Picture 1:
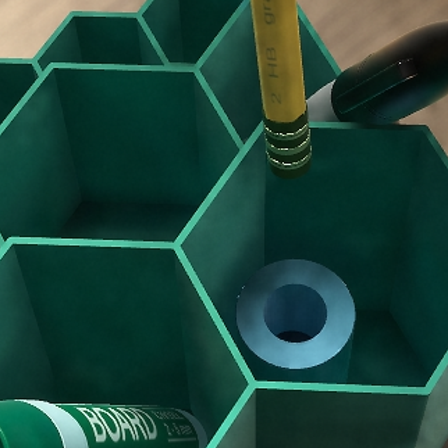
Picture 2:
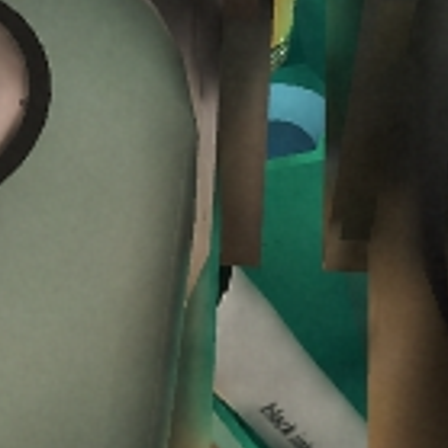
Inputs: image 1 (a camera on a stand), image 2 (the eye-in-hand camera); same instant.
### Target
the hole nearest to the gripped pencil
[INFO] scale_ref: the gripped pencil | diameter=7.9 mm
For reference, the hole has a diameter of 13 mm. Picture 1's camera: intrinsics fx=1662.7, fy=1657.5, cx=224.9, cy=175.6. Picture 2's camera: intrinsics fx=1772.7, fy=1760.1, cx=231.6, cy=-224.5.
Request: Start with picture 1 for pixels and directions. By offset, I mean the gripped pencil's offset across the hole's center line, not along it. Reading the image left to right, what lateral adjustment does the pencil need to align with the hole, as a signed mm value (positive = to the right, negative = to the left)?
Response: +2.3 mm
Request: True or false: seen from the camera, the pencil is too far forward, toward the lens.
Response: False
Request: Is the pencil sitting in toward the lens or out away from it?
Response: out
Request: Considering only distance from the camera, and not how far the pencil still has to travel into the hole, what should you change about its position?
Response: Move it closer to the camera
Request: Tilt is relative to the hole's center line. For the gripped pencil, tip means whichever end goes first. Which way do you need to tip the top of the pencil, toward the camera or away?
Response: toward
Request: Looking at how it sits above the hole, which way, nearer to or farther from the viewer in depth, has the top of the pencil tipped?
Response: Away from the viewer
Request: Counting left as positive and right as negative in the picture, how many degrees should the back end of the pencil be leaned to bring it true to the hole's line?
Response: -6°
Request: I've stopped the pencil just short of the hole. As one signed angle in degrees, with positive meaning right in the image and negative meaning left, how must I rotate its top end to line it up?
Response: 6°
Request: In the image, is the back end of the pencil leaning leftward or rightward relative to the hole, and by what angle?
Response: Leftward, 6°
